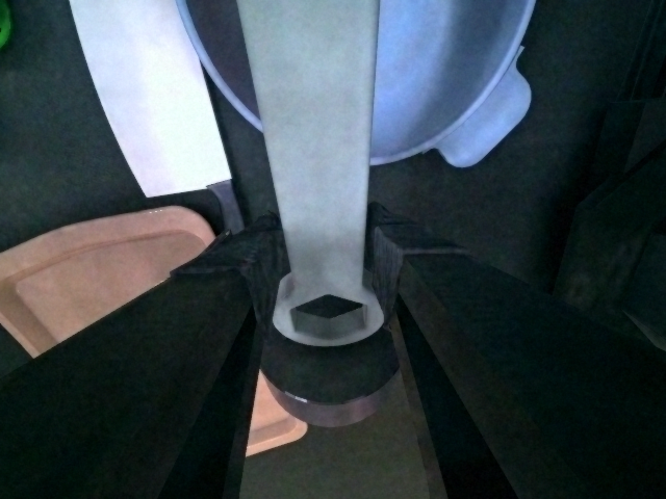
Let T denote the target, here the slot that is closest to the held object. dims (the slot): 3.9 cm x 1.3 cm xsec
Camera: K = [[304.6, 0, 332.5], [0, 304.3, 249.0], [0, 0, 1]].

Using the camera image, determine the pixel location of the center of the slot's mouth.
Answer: (329, 321)
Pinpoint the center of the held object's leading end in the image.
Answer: (331, 335)
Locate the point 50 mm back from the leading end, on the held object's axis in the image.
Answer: (324, 241)
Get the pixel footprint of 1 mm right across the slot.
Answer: 2.4
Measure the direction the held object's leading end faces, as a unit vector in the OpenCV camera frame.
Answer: [0.03, 0.70, 0.71]
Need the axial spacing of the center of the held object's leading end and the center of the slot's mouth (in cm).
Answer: 0.35 cm
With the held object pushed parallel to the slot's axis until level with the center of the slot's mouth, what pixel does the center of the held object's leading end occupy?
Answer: (331, 340)
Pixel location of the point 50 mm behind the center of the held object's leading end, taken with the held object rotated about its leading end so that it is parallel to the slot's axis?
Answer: (325, 240)
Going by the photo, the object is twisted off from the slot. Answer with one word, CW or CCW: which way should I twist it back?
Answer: CCW
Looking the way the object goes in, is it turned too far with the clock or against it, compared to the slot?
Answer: With it
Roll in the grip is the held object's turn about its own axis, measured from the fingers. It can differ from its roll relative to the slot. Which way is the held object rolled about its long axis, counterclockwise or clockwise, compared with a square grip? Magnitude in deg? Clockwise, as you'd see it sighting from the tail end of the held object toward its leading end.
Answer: 0°
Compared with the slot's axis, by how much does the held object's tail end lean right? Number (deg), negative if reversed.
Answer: 0
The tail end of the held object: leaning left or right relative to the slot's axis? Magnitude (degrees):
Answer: 0°
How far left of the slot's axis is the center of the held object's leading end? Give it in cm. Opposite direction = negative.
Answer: -0.02
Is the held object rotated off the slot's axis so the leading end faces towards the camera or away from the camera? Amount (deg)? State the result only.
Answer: 0°
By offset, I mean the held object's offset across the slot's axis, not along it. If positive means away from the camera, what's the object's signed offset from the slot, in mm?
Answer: -8.4 mm
